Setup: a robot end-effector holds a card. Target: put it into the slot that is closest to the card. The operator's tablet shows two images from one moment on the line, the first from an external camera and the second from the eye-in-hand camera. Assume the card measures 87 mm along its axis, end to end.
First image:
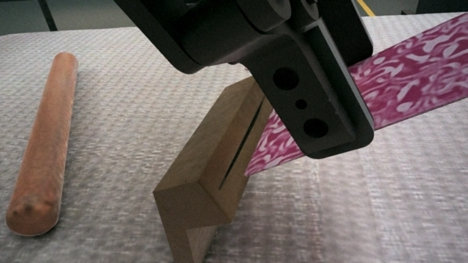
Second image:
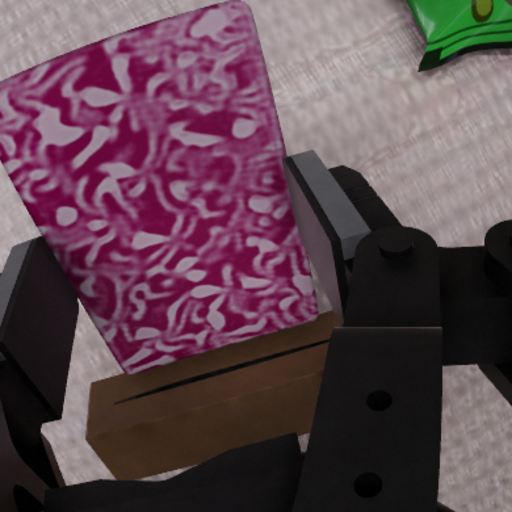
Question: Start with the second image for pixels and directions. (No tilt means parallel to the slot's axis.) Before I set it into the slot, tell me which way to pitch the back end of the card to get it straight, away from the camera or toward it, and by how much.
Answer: Away from the camera by 6°
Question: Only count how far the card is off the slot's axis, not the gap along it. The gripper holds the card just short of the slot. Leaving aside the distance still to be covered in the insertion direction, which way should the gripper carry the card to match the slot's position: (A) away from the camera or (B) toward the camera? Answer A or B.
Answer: B
